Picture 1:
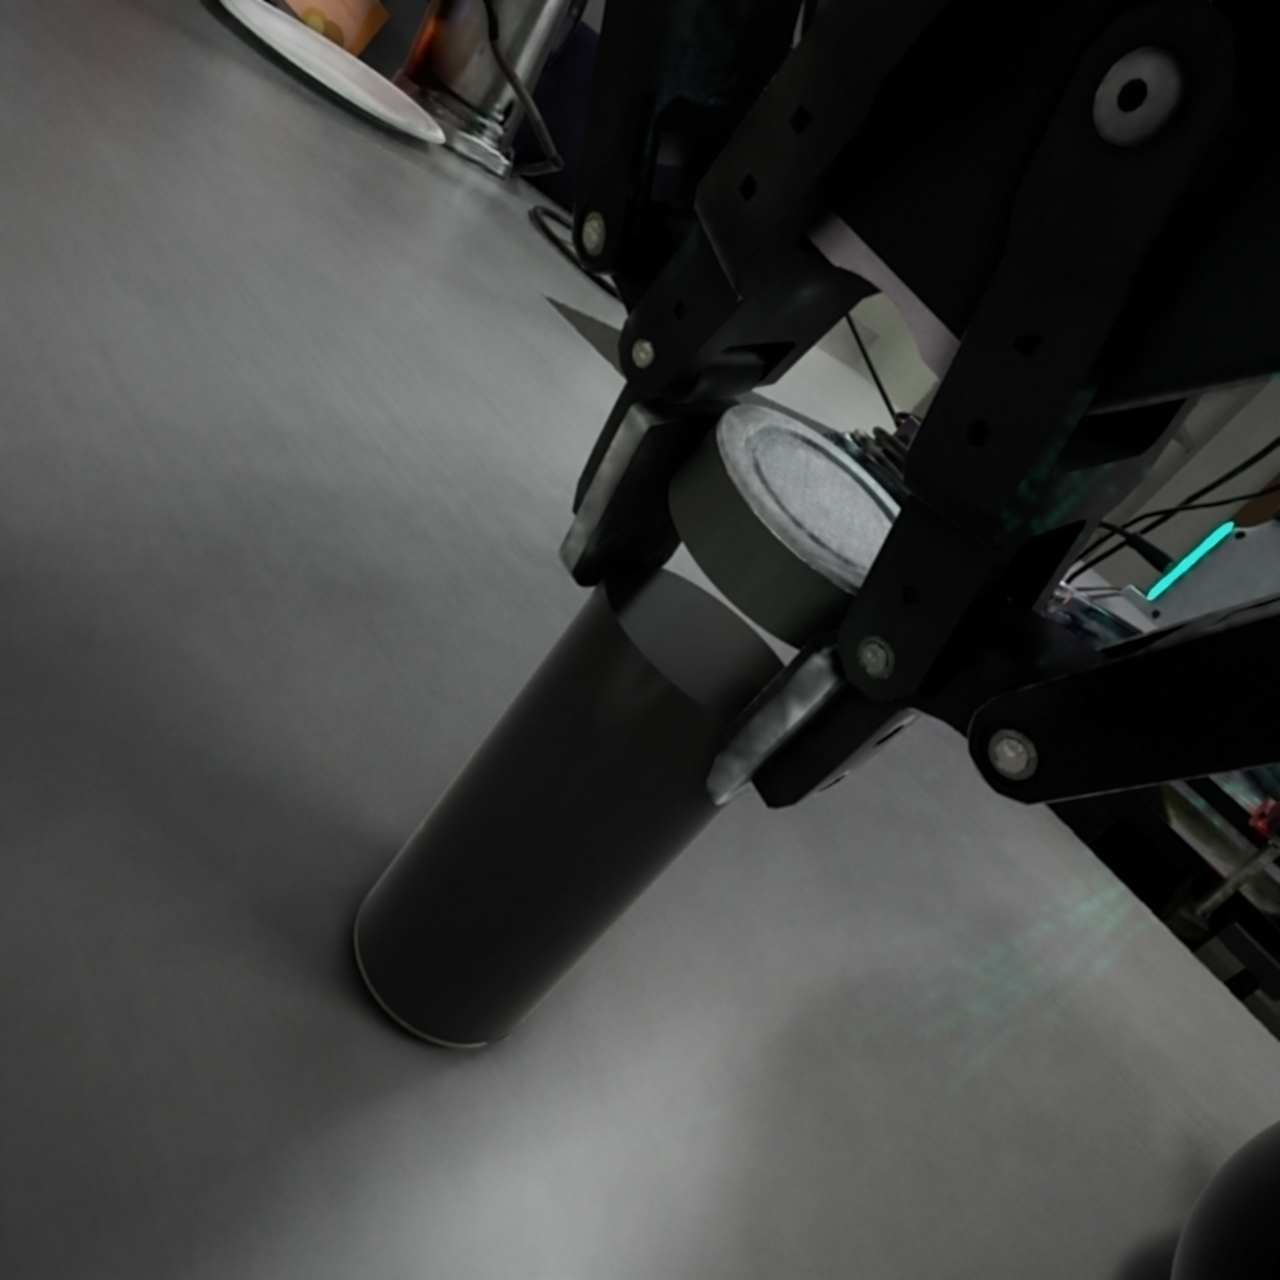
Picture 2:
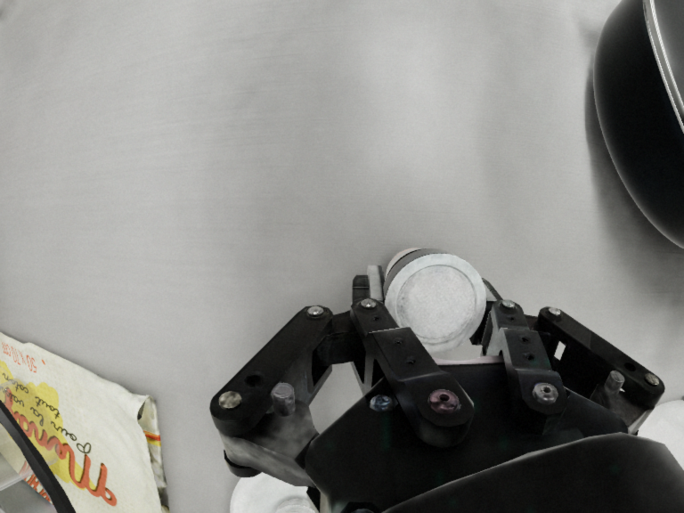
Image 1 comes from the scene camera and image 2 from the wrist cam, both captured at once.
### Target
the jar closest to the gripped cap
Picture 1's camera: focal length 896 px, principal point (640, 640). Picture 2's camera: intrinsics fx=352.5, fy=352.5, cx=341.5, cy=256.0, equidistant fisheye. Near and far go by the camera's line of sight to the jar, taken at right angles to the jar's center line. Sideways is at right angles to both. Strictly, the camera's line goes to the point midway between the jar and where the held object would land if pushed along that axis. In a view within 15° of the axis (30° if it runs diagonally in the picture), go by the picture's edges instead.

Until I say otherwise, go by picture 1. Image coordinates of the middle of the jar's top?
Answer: (708, 643)

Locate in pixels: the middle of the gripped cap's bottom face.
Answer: (776, 557)

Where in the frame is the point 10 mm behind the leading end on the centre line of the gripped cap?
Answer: (819, 512)

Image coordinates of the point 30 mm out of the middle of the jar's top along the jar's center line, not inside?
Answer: (829, 498)

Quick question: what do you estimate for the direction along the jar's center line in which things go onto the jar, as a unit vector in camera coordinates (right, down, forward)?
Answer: [-0.57, 0.71, 0.41]

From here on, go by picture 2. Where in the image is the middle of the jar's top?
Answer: (426, 292)

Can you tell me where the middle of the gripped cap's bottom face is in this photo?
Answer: (430, 296)

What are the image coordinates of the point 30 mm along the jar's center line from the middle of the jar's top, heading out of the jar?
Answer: (434, 302)

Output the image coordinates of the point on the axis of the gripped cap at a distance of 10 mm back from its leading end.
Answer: (435, 304)

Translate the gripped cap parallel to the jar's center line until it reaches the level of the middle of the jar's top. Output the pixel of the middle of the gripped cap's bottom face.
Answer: (425, 291)

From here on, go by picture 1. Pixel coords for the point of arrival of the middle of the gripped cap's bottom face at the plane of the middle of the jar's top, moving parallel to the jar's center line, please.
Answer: (707, 640)

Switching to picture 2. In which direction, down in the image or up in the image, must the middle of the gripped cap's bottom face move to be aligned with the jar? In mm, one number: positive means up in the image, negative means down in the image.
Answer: -0.3

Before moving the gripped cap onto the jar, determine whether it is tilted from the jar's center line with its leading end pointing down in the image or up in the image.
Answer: up

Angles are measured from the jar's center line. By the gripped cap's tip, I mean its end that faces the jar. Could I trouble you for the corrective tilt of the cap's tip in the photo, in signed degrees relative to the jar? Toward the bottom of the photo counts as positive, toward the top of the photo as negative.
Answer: +8.4°
